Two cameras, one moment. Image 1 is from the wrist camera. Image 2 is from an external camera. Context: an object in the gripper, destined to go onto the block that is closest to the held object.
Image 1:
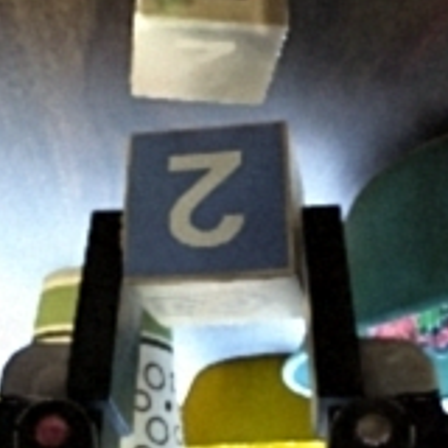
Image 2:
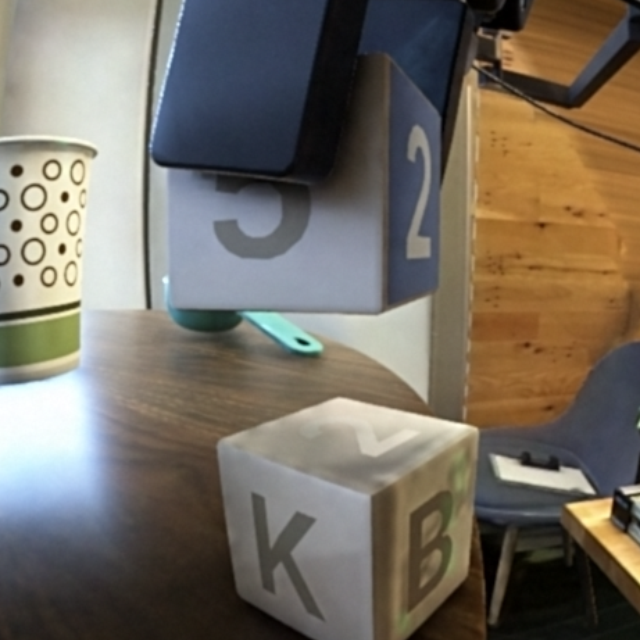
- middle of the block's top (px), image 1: (204, 65)
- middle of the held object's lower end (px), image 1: (220, 160)
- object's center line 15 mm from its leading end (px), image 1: (221, 231)
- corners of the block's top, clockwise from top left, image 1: (135, 15), (289, 27), (263, 107), (129, 97)
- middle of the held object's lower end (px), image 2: (315, 300)
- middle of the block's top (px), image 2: (351, 433)
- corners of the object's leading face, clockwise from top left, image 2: (165, 311), (274, 290), (440, 294), (385, 317)
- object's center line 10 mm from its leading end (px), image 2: (314, 229)
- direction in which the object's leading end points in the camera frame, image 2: [-0.01, 0.97, 0.24]
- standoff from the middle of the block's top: 20.1 mm
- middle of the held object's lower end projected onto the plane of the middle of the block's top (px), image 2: (318, 435)
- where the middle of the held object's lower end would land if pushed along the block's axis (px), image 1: (220, 75)

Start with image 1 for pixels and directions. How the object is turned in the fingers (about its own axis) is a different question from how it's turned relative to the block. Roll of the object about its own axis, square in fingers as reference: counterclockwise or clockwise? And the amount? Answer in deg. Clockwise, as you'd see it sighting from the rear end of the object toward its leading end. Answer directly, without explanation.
counterclockwise, 6.2°

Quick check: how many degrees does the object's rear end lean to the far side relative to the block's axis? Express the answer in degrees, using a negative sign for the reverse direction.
0.6

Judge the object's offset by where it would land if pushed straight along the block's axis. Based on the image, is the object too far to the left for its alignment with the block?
No

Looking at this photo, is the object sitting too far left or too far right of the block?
It's sitting too far right.

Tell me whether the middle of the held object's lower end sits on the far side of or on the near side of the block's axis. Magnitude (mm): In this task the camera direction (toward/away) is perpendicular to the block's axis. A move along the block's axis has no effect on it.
far side, 3.7 mm

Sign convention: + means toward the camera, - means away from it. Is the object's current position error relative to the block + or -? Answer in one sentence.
The error is -.

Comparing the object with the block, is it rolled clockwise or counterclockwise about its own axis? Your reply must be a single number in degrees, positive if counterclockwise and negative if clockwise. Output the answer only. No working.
17.9

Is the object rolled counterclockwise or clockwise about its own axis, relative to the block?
counterclockwise

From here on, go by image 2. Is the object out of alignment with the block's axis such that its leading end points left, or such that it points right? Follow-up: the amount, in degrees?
right, 0.5°
